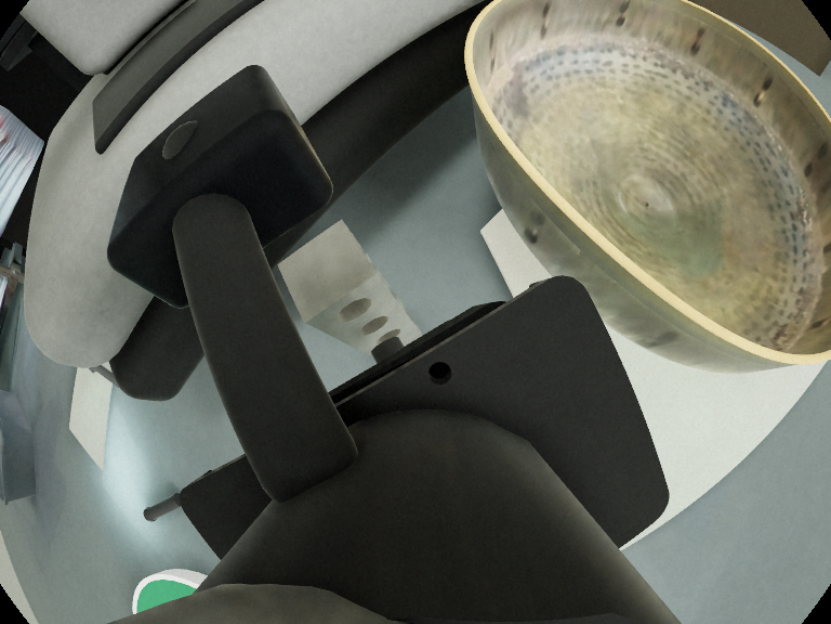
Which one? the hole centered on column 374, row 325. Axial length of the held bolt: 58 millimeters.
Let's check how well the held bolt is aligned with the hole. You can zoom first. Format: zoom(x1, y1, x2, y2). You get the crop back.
zoom(310, 280, 420, 390)
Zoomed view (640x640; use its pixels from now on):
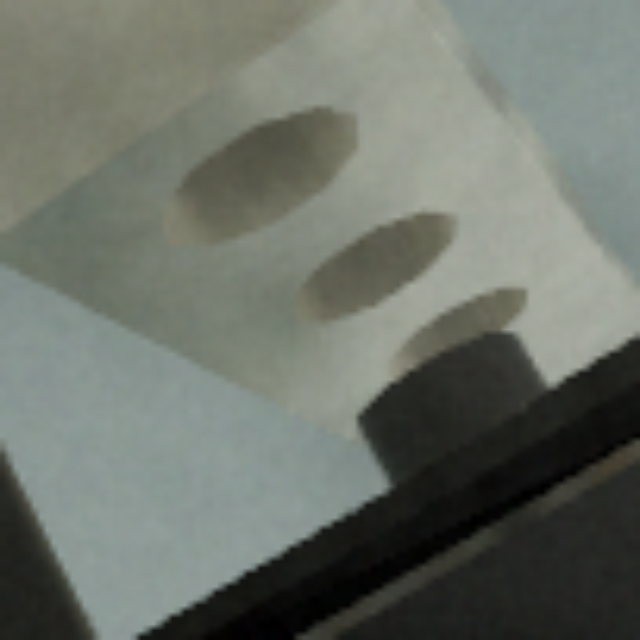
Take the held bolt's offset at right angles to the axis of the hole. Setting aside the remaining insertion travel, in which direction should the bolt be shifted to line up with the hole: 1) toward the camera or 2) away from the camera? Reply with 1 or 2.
2
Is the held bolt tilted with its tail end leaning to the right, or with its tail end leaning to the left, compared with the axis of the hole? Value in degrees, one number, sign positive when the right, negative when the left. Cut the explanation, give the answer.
-1
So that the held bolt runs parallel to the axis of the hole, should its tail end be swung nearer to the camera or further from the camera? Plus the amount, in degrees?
nearer, 3 degrees
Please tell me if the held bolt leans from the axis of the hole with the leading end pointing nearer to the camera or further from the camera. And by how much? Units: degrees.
nearer, 3 degrees
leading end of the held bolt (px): (435, 381)
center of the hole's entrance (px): (374, 268)
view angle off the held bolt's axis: 76 degrees
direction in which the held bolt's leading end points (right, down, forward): [-0.51, -0.82, 0.28]
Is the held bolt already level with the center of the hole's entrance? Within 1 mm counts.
no
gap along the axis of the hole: 15.6 mm
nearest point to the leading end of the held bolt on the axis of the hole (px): (459, 409)
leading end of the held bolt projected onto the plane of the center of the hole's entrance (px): (346, 233)
